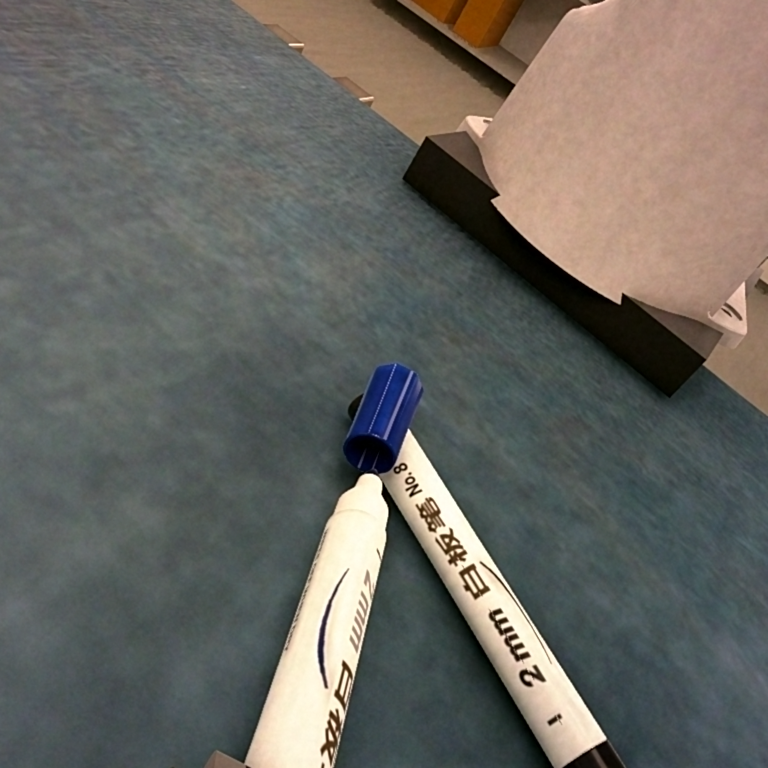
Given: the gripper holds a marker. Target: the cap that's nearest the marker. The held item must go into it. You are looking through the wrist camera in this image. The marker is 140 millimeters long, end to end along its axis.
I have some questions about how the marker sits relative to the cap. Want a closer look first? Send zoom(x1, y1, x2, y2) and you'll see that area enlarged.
zoom(270, 410, 440, 580)
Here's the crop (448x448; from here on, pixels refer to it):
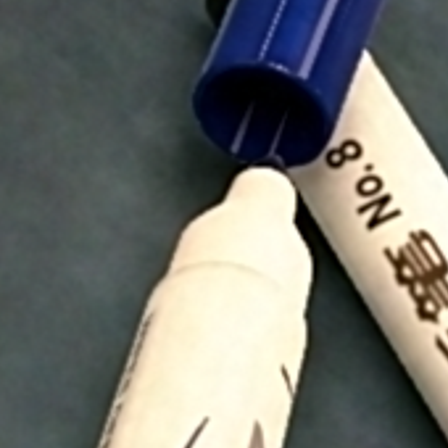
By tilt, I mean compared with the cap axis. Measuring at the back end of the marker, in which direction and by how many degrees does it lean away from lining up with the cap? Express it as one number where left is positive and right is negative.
-3°
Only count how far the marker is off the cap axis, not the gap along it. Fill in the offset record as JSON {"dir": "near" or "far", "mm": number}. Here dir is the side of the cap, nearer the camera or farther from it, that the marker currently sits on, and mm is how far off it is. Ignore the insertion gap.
{"dir": "far", "mm": 2.7}
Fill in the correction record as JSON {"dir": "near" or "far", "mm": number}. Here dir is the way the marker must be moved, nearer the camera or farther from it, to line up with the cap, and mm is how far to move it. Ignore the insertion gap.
{"dir": "near", "mm": 2.7}
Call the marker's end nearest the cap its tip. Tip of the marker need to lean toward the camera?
Yes
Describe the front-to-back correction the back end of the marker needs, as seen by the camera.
Leaning away from the camera
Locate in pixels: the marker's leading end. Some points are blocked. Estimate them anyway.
[273, 160]
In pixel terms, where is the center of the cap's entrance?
[261, 117]
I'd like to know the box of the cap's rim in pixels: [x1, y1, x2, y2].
[199, 68, 324, 164]
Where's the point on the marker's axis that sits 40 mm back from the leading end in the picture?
[196, 429]
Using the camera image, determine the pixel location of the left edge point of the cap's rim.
[201, 93]
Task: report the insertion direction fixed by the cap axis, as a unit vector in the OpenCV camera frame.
[0.25, -0.61, 0.75]
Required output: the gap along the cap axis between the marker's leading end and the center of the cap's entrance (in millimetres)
2.5 mm
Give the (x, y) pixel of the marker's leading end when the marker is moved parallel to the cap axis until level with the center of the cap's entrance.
[279, 143]
